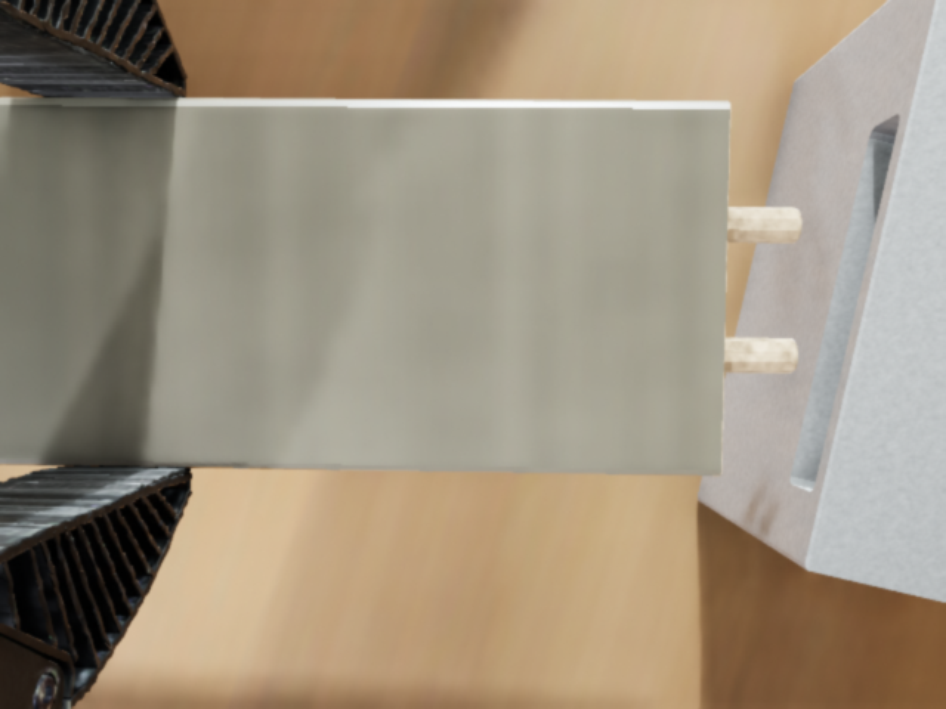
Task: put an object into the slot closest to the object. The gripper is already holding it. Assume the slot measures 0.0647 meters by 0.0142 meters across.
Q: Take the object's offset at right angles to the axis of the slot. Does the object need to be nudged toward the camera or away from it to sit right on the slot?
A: Away from it
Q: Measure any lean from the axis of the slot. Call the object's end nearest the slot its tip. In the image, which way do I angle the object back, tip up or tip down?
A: Tip down
